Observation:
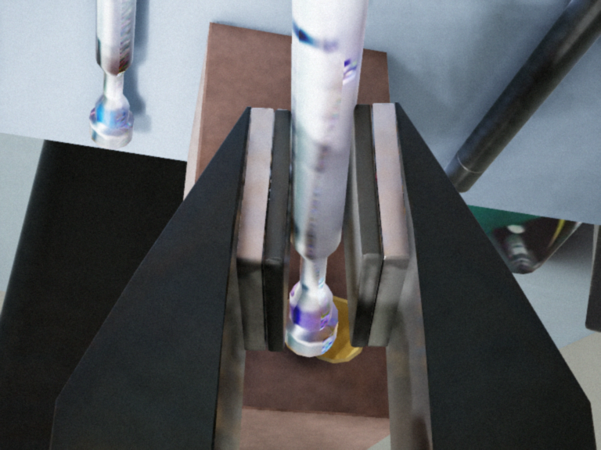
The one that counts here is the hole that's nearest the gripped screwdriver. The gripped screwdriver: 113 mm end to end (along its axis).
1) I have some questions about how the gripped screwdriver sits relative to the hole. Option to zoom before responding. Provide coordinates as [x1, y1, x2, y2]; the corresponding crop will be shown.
[190, 230, 400, 440]
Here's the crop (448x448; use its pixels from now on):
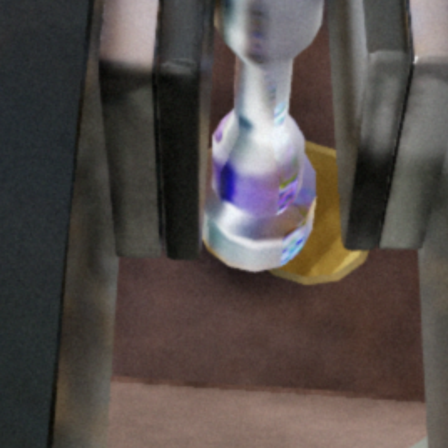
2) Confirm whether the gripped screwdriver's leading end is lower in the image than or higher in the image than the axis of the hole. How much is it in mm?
lower, 2.7 mm
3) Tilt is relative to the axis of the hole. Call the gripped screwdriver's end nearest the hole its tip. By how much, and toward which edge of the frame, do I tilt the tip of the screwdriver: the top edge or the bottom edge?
5° toward the top edge
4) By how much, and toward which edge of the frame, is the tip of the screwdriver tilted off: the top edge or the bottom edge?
5° toward the bottom edge
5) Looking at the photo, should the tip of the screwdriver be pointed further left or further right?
It should be pointed further left.
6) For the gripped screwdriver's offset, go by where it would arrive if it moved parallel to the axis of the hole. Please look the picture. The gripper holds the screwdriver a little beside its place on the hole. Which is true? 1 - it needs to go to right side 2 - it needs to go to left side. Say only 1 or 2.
1
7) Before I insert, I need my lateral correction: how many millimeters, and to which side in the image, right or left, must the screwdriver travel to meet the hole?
5.9 mm, right
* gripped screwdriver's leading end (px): [254, 217]
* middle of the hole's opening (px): [304, 210]
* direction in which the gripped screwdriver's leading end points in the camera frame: [-0.01, 0.55, 0.83]
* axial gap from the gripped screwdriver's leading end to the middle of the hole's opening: 4.2 mm
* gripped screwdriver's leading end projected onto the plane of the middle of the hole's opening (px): [243, 232]
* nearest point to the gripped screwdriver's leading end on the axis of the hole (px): [317, 194]
